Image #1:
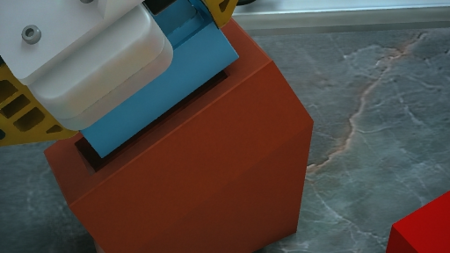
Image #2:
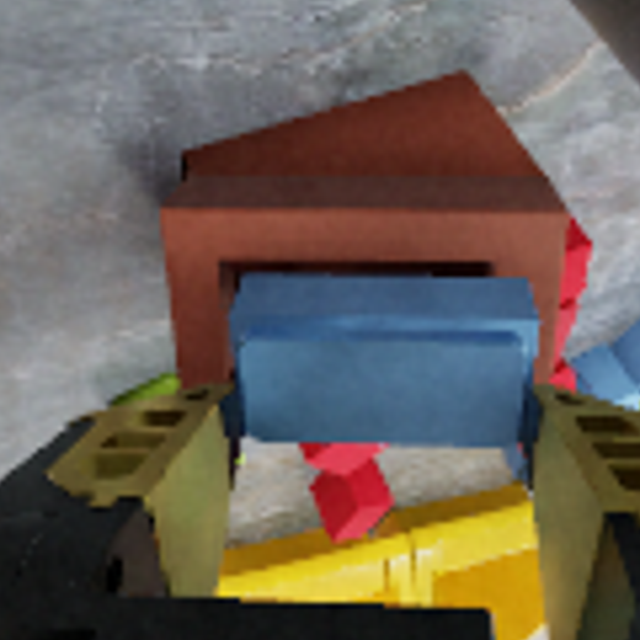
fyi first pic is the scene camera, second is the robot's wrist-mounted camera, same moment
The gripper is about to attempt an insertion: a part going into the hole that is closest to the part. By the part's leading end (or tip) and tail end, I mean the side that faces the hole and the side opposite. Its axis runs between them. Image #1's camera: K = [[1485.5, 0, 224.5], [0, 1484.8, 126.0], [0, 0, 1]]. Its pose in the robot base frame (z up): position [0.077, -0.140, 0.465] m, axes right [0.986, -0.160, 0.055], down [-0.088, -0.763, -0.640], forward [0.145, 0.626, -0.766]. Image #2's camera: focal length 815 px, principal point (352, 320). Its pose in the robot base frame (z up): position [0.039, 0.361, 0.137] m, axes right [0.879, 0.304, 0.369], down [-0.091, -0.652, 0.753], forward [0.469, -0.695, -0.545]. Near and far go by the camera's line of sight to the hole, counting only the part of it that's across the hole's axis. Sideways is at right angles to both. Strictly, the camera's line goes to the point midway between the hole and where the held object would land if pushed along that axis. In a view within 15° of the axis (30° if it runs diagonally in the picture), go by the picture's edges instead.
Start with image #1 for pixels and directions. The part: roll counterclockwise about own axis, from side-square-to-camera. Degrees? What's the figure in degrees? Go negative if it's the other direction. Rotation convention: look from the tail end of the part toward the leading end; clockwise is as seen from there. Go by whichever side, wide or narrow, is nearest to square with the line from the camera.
0

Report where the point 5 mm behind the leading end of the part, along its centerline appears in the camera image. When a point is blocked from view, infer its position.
(151, 81)

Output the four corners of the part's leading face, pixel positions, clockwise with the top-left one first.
(80, 122), (212, 26), (239, 57), (102, 158)

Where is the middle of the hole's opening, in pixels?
(150, 110)

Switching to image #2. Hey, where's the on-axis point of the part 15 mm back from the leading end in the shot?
(382, 371)

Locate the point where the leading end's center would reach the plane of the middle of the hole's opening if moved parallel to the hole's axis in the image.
(384, 327)

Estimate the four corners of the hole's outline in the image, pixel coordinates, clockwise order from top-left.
(217, 258), (497, 261), (488, 386), (227, 381)

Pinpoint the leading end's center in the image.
(384, 336)

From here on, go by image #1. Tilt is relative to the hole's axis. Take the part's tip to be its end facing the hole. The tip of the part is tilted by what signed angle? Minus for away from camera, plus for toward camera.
-5°

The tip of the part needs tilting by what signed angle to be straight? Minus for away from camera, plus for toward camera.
+5°

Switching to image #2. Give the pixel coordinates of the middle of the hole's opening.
(356, 324)

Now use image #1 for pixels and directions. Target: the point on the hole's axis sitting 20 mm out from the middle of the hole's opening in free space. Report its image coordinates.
(122, 71)

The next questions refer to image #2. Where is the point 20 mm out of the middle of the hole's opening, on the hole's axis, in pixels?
(351, 363)

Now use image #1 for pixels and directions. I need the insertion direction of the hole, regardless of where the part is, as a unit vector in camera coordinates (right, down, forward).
[0.51, 0.72, 0.46]

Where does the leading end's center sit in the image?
(158, 90)

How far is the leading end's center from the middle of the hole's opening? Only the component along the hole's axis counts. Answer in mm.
4.9 mm

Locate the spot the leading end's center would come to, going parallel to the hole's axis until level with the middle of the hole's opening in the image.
(165, 100)

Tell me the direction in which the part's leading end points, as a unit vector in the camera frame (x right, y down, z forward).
[0.49, 0.68, 0.54]
